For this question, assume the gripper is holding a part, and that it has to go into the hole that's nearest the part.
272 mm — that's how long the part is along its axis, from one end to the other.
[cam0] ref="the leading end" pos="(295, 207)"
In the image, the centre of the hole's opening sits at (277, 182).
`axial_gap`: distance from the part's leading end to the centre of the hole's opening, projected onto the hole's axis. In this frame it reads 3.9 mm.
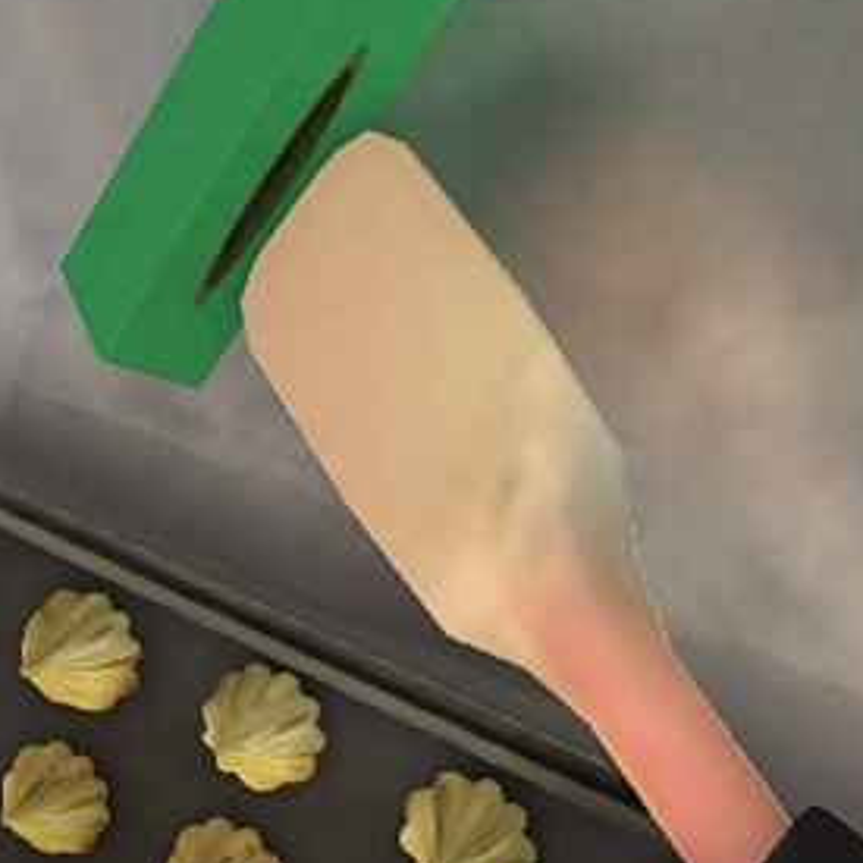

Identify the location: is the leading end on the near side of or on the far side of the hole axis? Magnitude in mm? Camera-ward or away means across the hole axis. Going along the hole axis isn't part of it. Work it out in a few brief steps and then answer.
Leading end at (295, 207), hole at (277, 182)
Gap along the axis ≈ 3.9 mm
Pushed straight in, it lands at (287, 197)
Its miss has a component of 18.6 px to the far side
Scale that way ≈ 4.63 px/mm
Offset = 18.6 / 4.63 = 4.0 mm
Final answer: 4.0 mm to the far side
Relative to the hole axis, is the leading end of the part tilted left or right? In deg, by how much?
1° left
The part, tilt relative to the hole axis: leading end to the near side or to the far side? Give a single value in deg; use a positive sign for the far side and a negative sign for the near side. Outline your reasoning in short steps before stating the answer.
Leading end at (295, 207)
50 mm back along its center line: (426, 396)
If it were straight, that would be at (403, 369)
The difference has a component of 38.6 px to the far side
At about 4.23 px/mm, that's 38.6 / 4.23 = 9.1 mm
Its tail end leans asin(9.1 / 50) = 10° that way, so its leading end points to the near side
Final answer: -10
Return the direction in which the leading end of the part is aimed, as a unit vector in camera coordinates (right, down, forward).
[-0.54, -0.74, 0.40]
